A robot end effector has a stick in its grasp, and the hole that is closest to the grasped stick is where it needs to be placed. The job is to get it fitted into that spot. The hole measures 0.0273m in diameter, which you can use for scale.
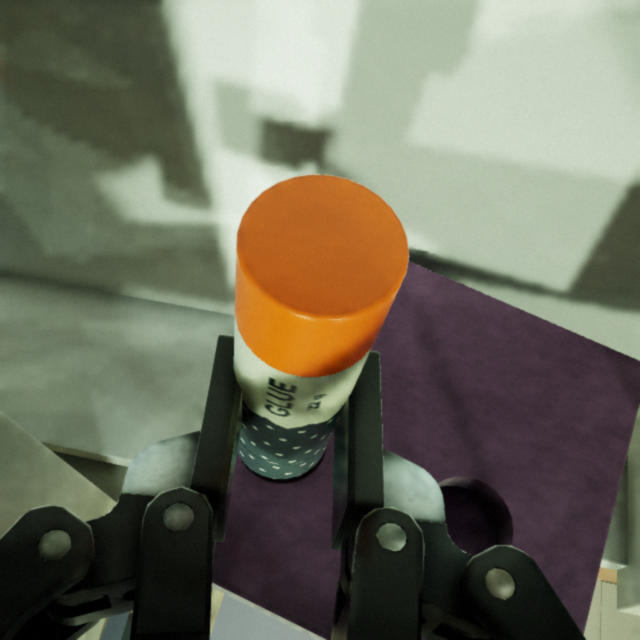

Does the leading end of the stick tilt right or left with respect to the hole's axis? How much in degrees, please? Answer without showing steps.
left, 1°

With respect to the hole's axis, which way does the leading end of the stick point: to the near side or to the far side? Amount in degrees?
near side, 1°

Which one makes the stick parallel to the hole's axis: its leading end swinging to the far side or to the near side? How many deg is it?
far side, 1°

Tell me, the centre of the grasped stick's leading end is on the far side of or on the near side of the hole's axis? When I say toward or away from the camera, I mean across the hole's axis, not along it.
near side

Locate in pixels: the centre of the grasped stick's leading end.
(280, 432)

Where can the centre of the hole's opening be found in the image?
(282, 437)

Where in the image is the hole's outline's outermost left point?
(235, 430)

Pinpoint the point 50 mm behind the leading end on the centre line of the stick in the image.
(294, 358)

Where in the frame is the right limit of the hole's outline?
(327, 444)

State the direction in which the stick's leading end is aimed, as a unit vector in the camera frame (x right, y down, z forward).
[-0.11, 0.45, 0.89]

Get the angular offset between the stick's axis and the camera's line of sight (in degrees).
18°

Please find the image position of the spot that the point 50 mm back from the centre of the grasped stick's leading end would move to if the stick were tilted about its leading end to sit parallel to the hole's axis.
(291, 361)

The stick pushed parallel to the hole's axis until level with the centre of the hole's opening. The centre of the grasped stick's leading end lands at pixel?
(277, 449)
